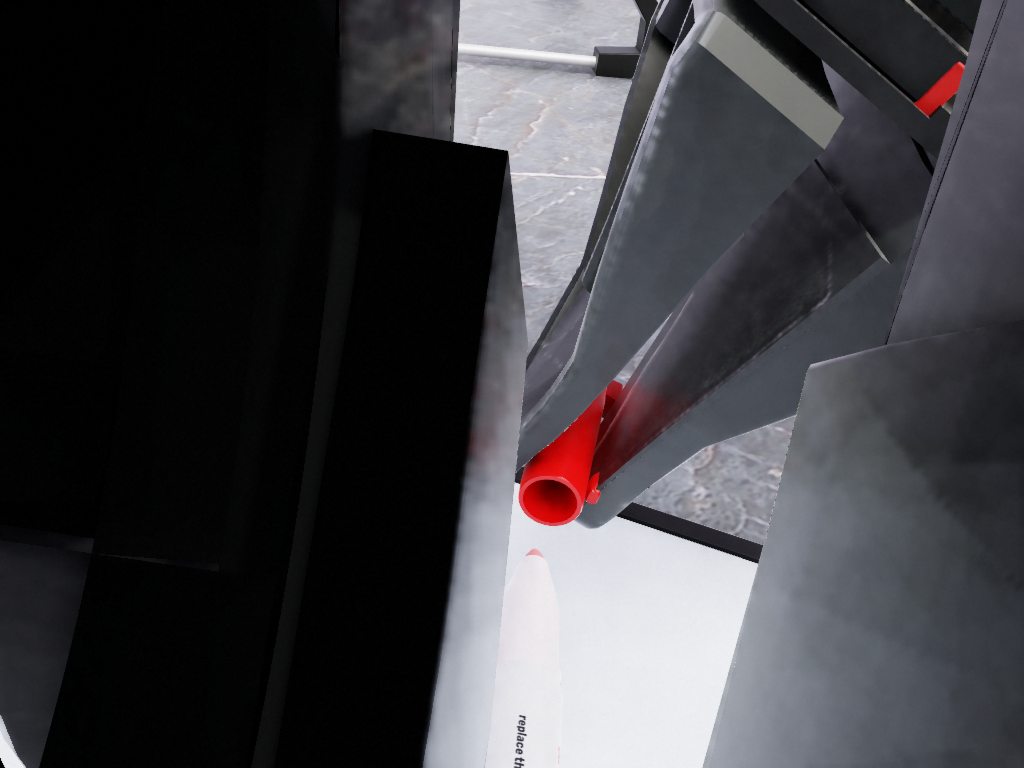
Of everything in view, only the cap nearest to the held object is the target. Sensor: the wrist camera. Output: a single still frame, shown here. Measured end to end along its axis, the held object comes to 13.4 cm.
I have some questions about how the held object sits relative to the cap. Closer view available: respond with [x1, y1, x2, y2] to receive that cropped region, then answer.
[360, 410, 700, 750]
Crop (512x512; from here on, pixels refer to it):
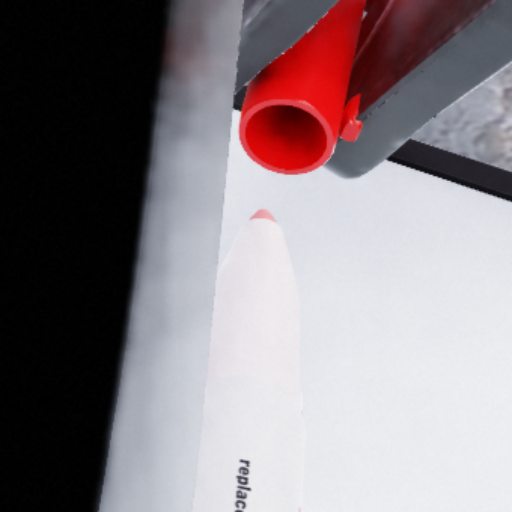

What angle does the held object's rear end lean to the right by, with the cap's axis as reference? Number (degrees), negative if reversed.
4

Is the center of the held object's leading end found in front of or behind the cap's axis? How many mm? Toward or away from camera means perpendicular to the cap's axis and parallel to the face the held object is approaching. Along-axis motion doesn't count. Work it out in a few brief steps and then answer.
Leading end at [264, 214], cap at [285, 137]
Gap along the axis ≈ 14.2 mm
Pushed straight in, it lands at [285, 124]
Its miss has a component of 12.6 px toward the viewer
Scale that way ≈ 7.33 px/mm
Offset = 12.6 / 7.33 = 1.7 mm
=> 1.7 mm in front

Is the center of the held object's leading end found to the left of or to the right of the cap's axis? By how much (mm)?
0.4 mm left

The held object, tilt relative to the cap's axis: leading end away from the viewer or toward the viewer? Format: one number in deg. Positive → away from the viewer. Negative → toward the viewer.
12

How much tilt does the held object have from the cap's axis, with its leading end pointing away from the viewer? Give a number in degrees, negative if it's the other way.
12
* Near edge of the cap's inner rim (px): [293, 105]
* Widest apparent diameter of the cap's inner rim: 84 px
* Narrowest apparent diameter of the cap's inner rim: 64 px
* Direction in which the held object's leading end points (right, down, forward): [0.07, -0.37, 0.93]
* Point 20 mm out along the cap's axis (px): [255, 268]
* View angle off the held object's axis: 31°
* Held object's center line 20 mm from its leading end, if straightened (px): [227, 366]
